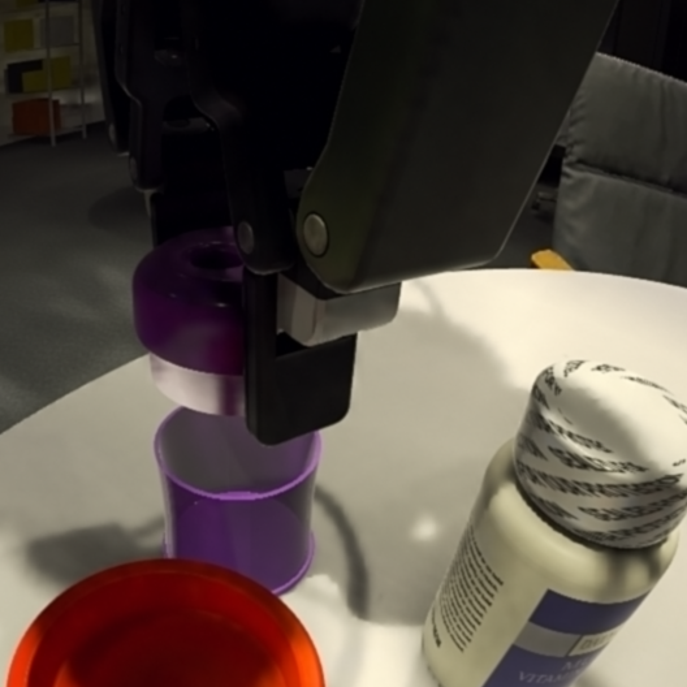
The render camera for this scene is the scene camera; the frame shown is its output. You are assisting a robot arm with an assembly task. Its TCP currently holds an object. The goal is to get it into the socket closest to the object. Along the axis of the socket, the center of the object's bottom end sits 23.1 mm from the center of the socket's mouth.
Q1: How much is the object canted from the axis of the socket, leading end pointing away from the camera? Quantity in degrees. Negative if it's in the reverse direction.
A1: -1
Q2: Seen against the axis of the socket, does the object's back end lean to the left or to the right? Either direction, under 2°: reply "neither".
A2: neither
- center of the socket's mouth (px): (237, 439)
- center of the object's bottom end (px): (236, 364)
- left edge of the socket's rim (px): (158, 440)
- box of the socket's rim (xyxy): [158, 393, 316, 496]
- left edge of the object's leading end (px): (151, 363)
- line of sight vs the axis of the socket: 50°
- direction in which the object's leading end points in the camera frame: [-0.07, 0.80, 0.59]
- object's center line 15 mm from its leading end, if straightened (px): (236, 307)
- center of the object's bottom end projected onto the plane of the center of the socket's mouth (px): (236, 440)
